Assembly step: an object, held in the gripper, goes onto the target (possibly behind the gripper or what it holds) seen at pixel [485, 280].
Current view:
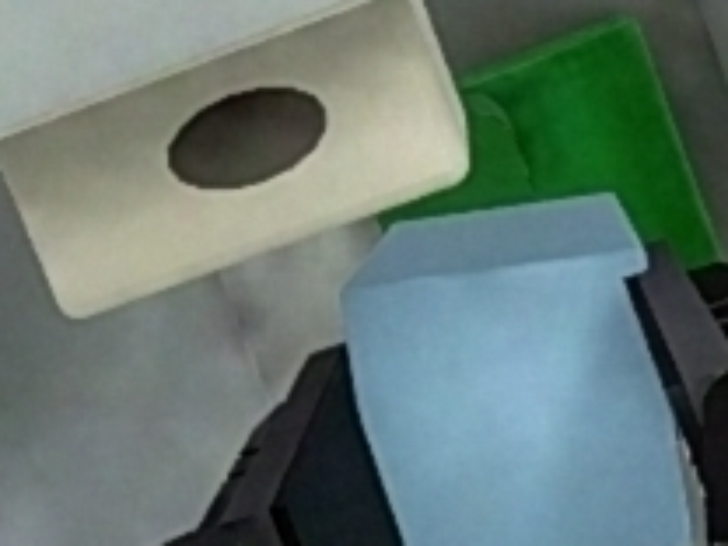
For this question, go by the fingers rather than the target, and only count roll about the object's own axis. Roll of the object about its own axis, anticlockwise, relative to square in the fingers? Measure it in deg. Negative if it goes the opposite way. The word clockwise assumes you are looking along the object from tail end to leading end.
-11
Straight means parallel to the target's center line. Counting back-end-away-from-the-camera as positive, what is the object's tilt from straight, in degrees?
-5 degrees
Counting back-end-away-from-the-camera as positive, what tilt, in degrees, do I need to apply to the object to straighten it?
5 degrees
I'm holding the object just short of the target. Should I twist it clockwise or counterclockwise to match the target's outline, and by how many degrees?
Counterclockwise, 11 degrees.
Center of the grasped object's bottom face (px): (518, 316)
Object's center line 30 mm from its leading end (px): (514, 394)
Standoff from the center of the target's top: 17.1 mm
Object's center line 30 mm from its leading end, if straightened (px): (537, 414)
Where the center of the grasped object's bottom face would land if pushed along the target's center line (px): (511, 277)
